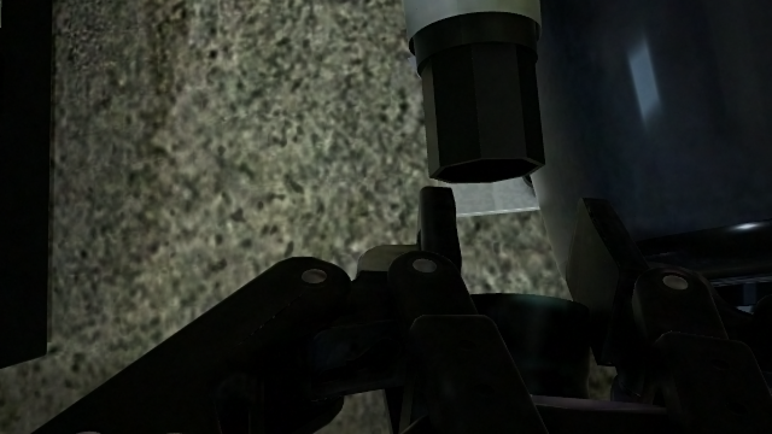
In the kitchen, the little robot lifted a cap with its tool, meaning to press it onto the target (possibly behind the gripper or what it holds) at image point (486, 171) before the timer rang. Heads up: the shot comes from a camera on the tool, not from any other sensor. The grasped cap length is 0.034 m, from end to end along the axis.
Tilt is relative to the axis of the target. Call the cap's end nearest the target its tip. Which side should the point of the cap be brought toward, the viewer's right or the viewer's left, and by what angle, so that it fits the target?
The viewer's left, 6.6°
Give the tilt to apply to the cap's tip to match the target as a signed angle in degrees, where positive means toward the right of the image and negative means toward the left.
-6.6°
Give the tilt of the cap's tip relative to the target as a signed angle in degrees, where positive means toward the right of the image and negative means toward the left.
+6.6°
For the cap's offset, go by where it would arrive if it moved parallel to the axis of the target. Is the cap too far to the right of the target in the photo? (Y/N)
Y
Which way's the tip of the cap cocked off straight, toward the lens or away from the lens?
Away
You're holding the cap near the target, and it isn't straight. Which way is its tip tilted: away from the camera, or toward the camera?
away
